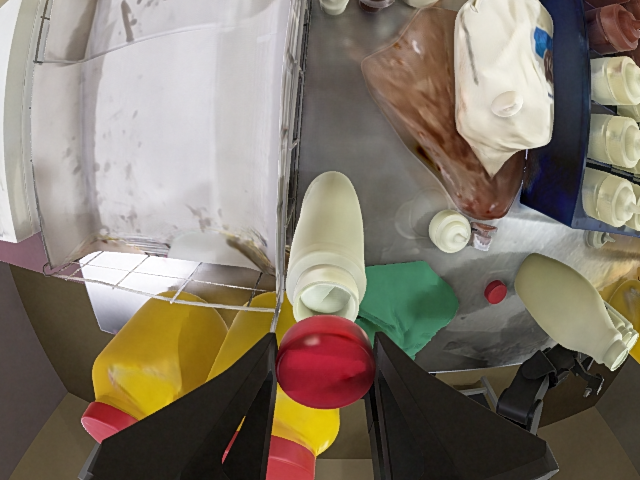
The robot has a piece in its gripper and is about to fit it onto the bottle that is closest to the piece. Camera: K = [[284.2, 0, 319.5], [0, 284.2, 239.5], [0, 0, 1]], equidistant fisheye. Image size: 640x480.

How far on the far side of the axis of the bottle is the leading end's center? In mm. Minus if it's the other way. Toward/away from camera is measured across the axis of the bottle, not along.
+2.2

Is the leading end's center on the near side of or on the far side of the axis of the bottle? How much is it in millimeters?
Far side, 2.2 mm

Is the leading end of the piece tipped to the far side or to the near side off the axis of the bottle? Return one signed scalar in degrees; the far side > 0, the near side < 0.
+10

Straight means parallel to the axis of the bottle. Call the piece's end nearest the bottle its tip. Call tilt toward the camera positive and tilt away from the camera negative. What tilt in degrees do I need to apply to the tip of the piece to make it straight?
+10°

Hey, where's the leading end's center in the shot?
(325, 355)

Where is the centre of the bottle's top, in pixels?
(325, 310)

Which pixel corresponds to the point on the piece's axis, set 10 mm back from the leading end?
(325, 370)

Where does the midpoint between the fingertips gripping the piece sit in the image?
(325, 344)

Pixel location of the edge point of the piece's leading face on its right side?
(372, 355)

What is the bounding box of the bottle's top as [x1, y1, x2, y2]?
[292, 281, 359, 335]

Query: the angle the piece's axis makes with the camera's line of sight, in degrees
34°

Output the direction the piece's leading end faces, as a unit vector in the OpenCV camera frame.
[0.03, -0.18, 0.98]

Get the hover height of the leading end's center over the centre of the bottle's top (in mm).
29.9 mm

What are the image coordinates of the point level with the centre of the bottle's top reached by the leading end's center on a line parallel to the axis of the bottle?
(325, 313)

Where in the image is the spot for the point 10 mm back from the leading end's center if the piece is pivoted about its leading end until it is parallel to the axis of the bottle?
(325, 373)
